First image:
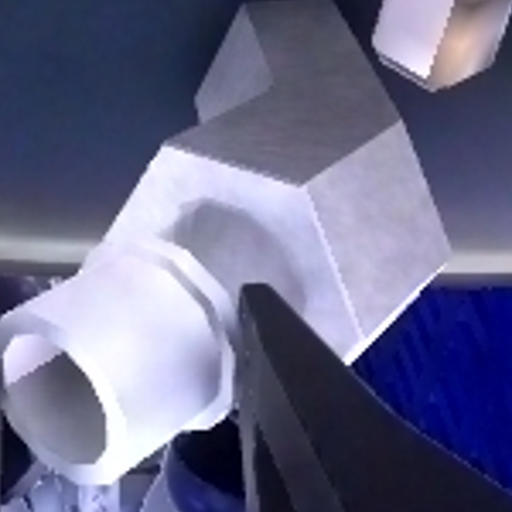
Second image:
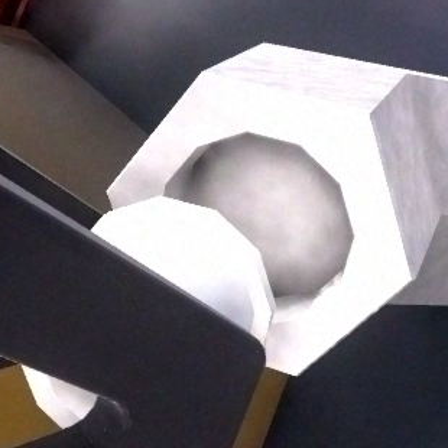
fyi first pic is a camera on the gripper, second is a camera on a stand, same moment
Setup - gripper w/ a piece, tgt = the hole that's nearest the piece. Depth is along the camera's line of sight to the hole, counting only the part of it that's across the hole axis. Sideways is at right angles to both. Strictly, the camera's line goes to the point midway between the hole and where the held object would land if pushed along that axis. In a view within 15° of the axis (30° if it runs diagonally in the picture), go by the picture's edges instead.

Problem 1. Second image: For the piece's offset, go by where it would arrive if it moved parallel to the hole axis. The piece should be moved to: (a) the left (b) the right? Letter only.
b
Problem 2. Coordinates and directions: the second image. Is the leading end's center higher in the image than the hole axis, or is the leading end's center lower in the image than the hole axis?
lower
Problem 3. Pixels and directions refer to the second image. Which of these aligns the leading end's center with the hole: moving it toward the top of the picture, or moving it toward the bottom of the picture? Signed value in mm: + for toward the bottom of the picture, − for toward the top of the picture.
-3
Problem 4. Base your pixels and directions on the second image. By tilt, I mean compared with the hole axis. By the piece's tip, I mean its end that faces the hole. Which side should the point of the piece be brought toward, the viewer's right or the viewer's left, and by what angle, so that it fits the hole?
The viewer's right, 4°
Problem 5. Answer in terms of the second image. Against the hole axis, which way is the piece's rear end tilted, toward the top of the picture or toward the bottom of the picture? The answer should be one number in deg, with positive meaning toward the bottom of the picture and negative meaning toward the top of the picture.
-2
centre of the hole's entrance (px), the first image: (221, 289)
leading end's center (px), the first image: (164, 329)
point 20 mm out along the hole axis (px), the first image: (120, 357)
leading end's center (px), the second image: (168, 302)
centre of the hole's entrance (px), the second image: (251, 233)
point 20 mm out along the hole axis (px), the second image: (196, 291)
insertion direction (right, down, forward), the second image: [0.42, -0.43, 0.80]
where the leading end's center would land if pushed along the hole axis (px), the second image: (217, 253)
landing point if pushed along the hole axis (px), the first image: (248, 272)
